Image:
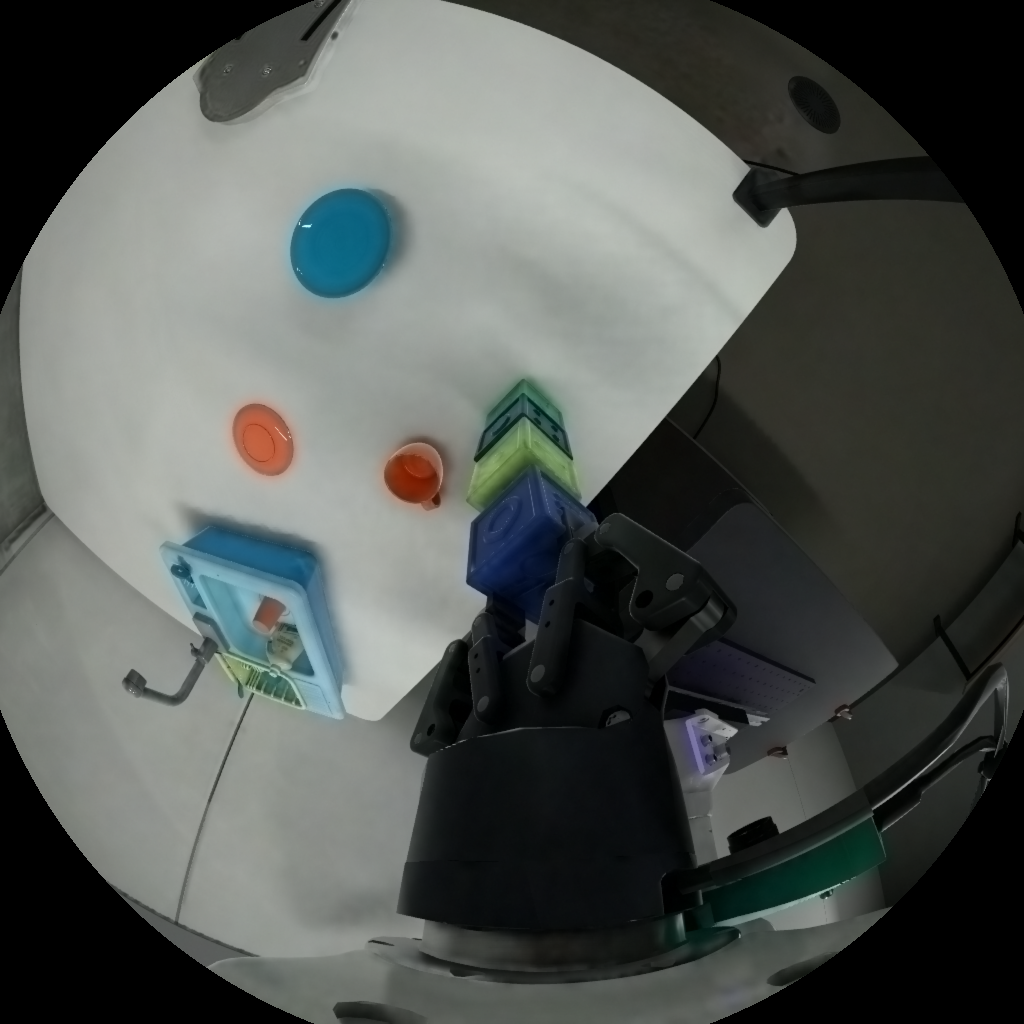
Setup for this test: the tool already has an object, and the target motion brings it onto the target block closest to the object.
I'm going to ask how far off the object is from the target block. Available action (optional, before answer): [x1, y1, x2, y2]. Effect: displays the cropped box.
[450, 380, 690, 620]
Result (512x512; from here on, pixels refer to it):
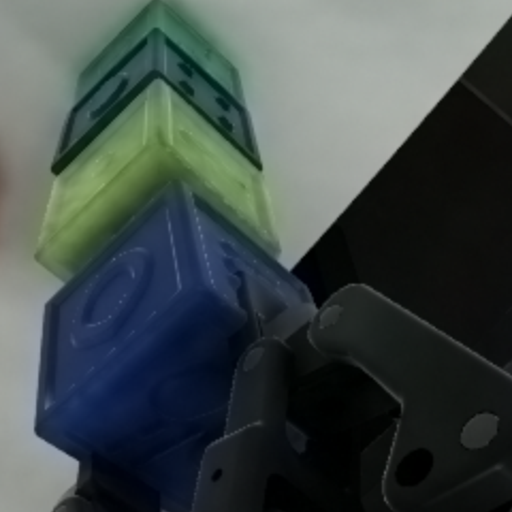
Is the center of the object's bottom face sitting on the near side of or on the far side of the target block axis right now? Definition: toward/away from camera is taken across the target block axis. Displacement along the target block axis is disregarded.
far side
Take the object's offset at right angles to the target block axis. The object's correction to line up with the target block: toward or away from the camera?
Toward
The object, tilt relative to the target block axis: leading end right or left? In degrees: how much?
left, 4.6°
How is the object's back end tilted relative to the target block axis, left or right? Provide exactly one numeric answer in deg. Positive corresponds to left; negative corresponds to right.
-4.6
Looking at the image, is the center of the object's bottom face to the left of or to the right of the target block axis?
right
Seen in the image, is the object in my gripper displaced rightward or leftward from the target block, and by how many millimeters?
Rightward, 5.6 mm
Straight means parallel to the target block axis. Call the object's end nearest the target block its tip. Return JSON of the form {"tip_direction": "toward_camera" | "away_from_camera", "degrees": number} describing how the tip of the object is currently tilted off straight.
{"tip_direction": "away_from_camera", "degrees": 1.8}
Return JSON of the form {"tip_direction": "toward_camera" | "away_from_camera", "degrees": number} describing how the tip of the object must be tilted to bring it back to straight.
{"tip_direction": "toward_camera", "degrees": 1.8}
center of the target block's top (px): (158, 258)
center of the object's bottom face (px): (177, 295)
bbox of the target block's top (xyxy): [31, 141, 285, 357]
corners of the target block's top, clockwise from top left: (31, 260), (156, 141), (285, 256), (159, 357)
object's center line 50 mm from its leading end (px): (196, 414)
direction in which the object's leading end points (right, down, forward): [-0.04, -0.53, 0.84]
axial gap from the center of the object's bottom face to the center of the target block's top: 16.9 mm
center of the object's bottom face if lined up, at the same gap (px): (157, 291)
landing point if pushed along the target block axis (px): (177, 263)
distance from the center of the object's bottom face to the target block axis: 5.8 mm
